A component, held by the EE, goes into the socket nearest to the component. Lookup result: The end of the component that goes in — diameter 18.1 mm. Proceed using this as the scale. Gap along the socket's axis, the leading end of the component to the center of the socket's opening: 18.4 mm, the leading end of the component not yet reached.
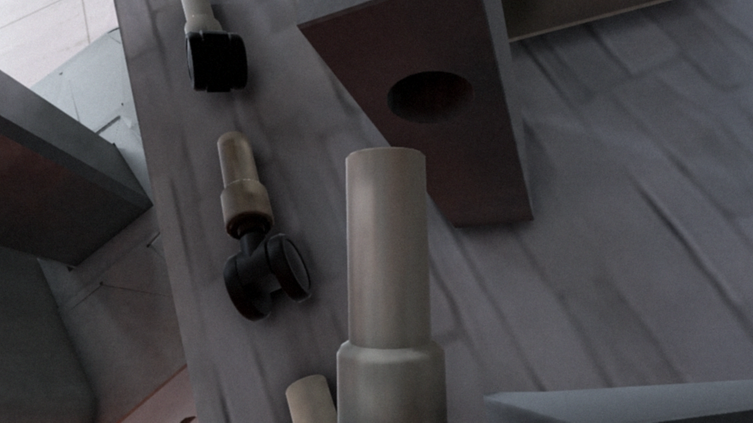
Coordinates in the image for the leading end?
(385,156)
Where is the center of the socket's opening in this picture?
(430,99)
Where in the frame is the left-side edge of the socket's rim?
(386,101)
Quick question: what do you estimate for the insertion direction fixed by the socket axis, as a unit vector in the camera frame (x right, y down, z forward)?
[0.02, -0.93, 0.36]
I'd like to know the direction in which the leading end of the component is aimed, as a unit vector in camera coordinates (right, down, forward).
[-0.02, -0.99, 0.10]
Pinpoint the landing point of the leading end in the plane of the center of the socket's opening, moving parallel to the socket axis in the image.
(386,79)
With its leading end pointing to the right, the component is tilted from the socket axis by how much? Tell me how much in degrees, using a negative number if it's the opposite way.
-1
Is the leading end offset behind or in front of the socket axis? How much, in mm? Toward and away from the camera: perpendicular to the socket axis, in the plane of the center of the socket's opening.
in front, 7.6 mm
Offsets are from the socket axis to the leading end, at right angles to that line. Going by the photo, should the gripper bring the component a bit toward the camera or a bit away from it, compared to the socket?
A bit away from the camera, 7.6 mm.
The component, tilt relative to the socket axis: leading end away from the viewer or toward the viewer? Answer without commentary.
toward
